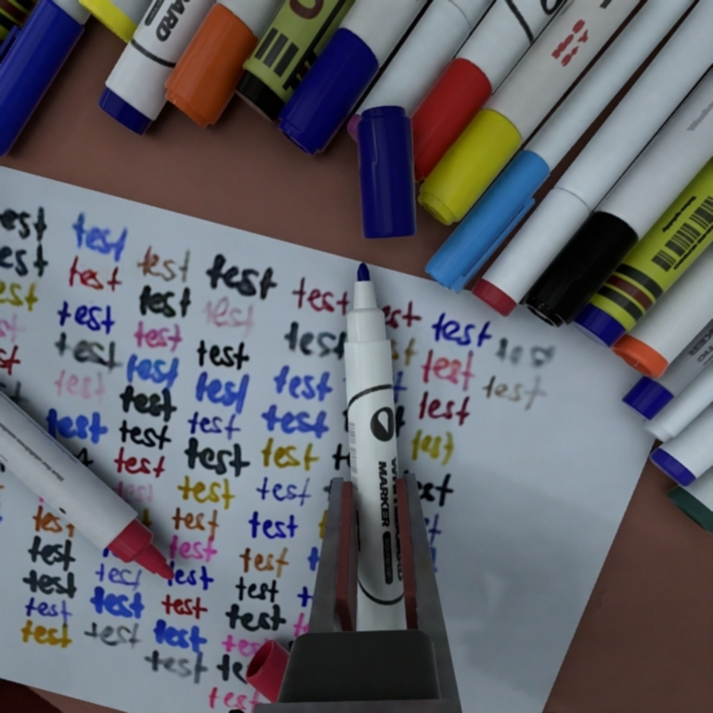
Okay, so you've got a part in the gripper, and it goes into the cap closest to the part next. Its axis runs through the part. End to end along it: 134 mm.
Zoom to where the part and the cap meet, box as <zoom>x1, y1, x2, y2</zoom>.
<zoom>290, 210, 460, 380</zoom>
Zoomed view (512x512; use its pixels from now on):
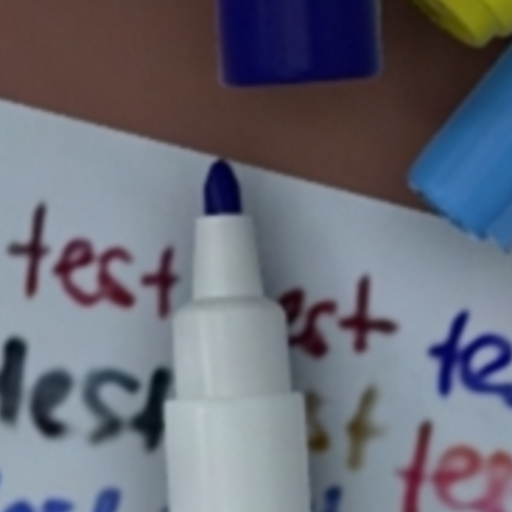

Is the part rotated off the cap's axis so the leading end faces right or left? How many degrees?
0°

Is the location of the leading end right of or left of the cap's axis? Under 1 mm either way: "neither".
Left

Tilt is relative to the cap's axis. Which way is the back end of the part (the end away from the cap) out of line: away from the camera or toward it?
Toward it

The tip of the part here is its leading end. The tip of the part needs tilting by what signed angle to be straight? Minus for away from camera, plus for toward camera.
+14°

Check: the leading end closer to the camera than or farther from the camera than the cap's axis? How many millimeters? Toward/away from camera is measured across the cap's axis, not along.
Can't tell exactly from this view: somewhere between 5.0 mm farther and 35.0 mm farther. I'd look again from closer, or from another side.
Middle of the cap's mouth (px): [300, 81]
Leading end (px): [219, 157]
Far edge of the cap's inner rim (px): [298, 79]
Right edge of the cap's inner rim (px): [368, 76]
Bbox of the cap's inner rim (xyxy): [234, 76, 367, 86]
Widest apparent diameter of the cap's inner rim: 133 px
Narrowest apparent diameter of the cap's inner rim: 4 px
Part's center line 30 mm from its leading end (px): [234, 424]
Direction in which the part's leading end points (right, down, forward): [-0.06, -1.00, -0.03]
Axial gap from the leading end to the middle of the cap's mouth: 8.0 mm
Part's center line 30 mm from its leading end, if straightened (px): [236, 415]
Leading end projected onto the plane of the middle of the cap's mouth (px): [215, 84]
